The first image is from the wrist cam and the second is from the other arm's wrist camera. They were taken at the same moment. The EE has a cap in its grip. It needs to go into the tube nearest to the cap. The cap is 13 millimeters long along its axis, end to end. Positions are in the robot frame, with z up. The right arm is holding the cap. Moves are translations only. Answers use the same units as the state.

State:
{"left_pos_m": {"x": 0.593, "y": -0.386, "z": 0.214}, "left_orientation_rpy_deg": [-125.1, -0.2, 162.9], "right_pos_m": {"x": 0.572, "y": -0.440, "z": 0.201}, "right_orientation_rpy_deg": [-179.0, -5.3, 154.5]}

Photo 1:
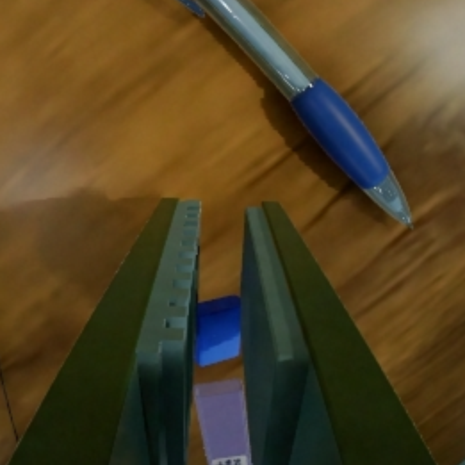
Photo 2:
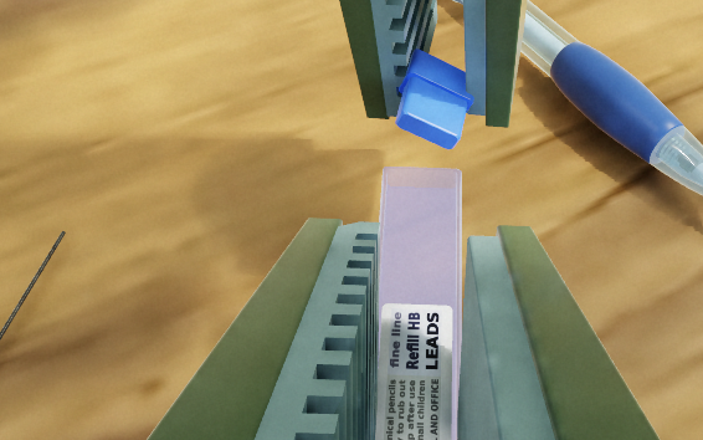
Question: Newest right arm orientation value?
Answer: [-179.0, -5.3, 154.5]
